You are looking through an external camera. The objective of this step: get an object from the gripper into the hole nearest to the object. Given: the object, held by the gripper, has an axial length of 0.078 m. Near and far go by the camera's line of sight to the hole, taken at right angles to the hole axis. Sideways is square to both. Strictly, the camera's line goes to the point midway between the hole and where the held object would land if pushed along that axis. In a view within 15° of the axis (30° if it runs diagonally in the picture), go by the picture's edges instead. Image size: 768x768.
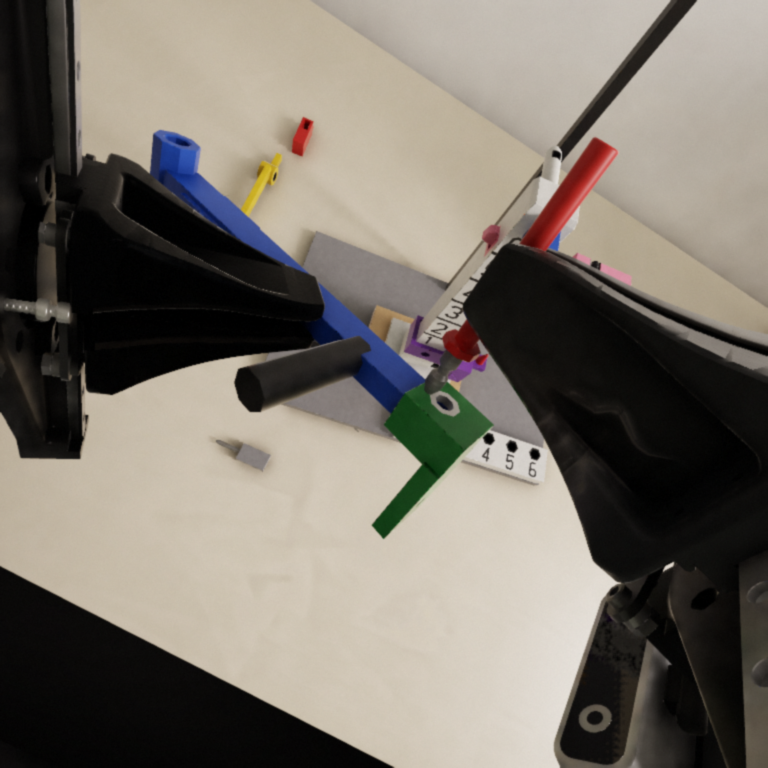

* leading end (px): (428, 391)
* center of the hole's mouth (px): (444, 403)
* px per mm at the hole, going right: 3.0
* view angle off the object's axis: 56.5°
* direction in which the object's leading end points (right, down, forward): [-0.43, 0.69, 0.59]
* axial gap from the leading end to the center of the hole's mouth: 3.0 mm
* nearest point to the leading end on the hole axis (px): (449, 397)
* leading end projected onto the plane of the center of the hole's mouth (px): (423, 397)
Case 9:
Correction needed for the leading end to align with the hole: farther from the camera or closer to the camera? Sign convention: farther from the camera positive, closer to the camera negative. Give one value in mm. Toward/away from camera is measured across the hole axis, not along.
+4.9
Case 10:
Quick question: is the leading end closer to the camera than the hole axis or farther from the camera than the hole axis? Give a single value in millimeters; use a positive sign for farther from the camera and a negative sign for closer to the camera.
-4.9
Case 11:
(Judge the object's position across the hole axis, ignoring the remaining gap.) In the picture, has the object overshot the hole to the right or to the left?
It has overshot to the left.
